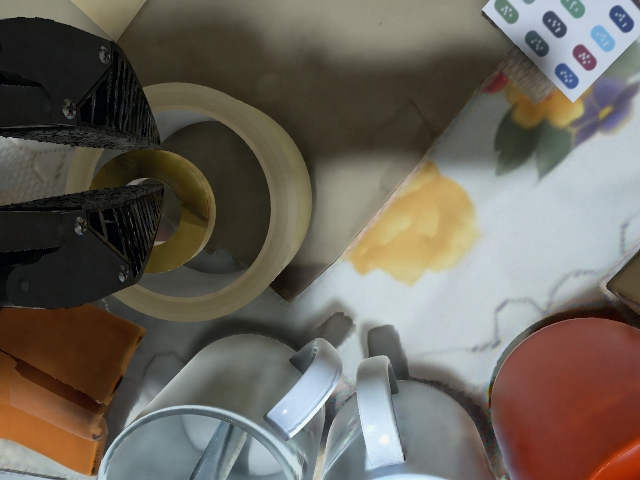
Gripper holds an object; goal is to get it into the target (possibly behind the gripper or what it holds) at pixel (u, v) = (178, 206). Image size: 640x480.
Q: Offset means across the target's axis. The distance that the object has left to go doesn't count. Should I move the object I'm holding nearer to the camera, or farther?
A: I should move it nearer.
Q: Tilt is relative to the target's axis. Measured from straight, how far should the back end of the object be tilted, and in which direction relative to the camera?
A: 4°, away from the camera
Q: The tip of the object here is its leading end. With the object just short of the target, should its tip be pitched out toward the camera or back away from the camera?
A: Out toward the camera
